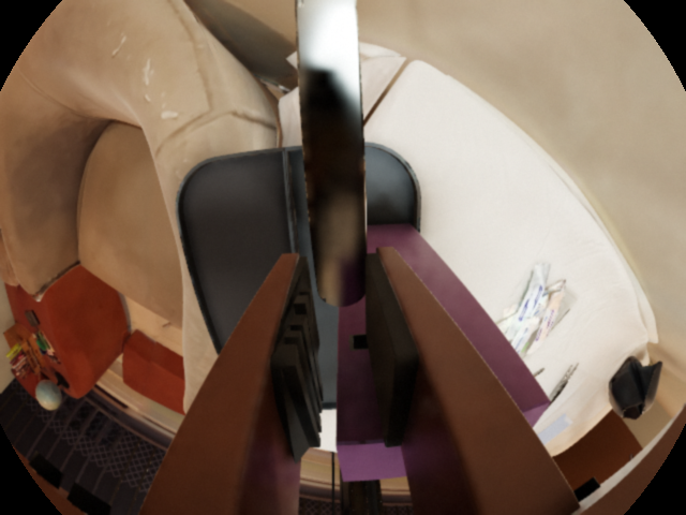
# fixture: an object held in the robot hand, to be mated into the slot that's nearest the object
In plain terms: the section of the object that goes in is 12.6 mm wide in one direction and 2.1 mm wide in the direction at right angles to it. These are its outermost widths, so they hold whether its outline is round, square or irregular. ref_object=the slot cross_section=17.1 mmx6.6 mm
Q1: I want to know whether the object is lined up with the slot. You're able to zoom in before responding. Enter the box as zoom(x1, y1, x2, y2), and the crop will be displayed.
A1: zoom(250, 150, 500, 400)
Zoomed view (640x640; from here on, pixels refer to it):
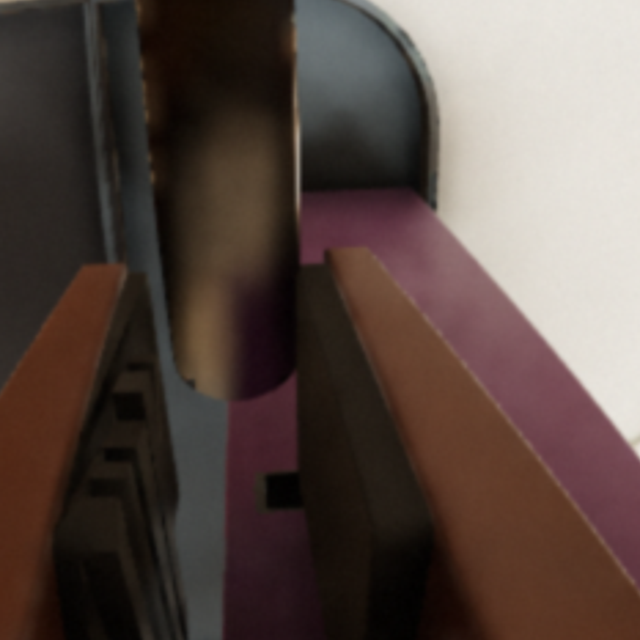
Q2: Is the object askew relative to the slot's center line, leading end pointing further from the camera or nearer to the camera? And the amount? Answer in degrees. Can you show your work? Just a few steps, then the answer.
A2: If it were straight, the object would be seen about 58° from end-on
It's seen about 46° from end-on
Its back end leans 58 - 46 = 12° nearer to the camera, so its leading end points further from the camera
So: Further, 12°
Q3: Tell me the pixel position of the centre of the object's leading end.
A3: (238, 393)
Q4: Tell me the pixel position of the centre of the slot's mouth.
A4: (338, 486)
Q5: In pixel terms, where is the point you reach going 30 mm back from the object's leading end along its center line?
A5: (222, 122)
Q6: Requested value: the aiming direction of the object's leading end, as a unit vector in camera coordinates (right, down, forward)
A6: [0.04, 0.82, 0.56]
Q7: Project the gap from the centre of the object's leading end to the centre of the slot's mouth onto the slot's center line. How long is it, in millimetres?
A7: 13.9 mm
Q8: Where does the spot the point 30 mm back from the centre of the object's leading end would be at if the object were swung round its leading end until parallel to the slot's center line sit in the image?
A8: (218, 104)
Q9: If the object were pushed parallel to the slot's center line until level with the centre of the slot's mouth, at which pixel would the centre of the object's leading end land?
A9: (246, 493)
